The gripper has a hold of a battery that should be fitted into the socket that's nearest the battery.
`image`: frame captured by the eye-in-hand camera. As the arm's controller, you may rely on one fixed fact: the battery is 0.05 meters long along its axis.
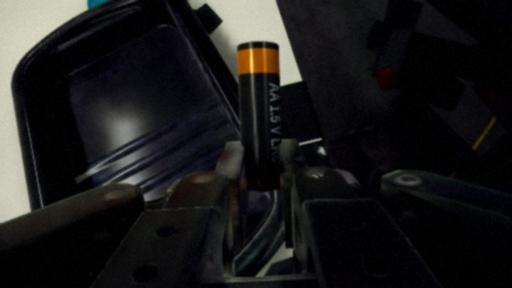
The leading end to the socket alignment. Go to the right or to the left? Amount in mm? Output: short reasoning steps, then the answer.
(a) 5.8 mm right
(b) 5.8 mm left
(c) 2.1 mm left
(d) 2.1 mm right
Leading end at (262, 191), socket at (295, 274)
Gap along the axis ≈ 32.6 mm
Pushed straight in, it lands at (289, 272)
Its miss has a component of 5.8 px to the left
Scale that way ≈ 2.74 px/mm
Offset = 5.8 / 2.74 = 2.1 mm
So: d

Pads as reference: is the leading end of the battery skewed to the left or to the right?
left

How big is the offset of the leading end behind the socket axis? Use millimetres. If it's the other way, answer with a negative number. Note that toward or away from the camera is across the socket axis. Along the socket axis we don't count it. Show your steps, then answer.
Leading end at (262, 191), socket at (295, 274)
Gap along the axis ≈ 32.6 mm
Pushed straight in, it lands at (289, 272)
Its miss has a component of 3.3 px away from the viewer
Scale that way ≈ 1.5 px/mm
Offset = 3.3 / 1.5 = 2.2 mm
So: +2.2

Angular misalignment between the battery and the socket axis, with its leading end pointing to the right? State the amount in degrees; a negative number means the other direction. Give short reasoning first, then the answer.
Leading end at (262, 191)
50 mm back along its center line: (260, 46)
If it were straight, that would be at (218, 52)
The difference has a component of 41.8 px to the right
At about 2.96 px/mm, that's 41.8 / 2.96 = 14.1 mm
Its tail end leans asin(14.1 / 50) = 16° that way, so its leading end points to the left
So: -16
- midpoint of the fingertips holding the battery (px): (261, 167)
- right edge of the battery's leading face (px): (282, 190)
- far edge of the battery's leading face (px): (261, 186)
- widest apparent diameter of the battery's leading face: 38 px
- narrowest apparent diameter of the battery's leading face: 9 px
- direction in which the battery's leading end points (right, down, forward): [0.02, 1.00, 0.09]
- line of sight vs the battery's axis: 76 degrees
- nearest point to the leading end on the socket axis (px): (269, 190)
